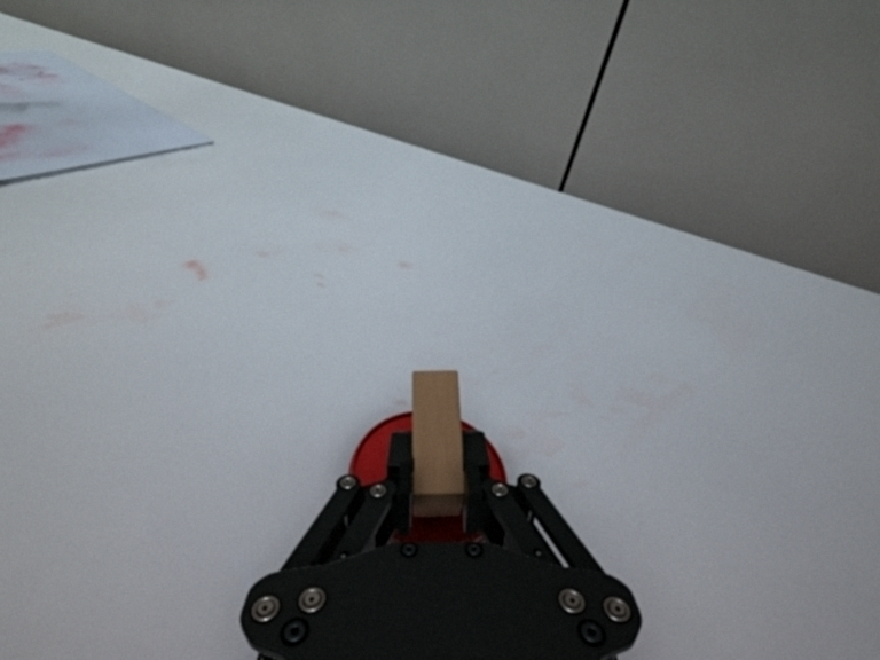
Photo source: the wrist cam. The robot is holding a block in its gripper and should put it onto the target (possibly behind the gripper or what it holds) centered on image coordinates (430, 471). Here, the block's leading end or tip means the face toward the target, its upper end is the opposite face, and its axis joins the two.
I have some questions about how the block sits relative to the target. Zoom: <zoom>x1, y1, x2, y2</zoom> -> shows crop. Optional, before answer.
<zoom>320, 360, 600, 640</zoom>
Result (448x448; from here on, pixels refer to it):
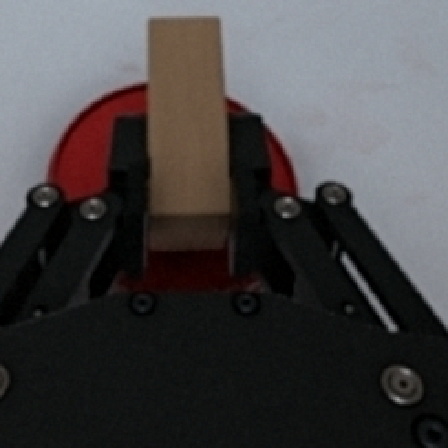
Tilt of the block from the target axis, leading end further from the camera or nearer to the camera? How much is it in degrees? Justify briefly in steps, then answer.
If it were straight, the block would be seen about 37° from end-on
It's seen about 19° from end-on
Its upper end leans 37 - 19 = 18° nearer to the camera, so its leading end points further from the camera
Answer: 18 degrees further
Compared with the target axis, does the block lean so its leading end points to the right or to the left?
right
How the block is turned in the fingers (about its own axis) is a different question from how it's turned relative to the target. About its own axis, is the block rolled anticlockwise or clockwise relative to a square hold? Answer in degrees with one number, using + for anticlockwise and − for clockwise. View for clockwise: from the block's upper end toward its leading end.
+1
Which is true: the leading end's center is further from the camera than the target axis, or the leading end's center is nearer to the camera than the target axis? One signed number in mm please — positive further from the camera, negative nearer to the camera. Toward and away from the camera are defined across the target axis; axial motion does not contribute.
+0.7
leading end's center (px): (183, 154)
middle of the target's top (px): (177, 178)
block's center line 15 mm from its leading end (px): (185, 132)
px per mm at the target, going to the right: 4.0
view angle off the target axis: 35 degrees
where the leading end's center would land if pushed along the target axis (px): (177, 176)
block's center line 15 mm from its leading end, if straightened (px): (194, 116)
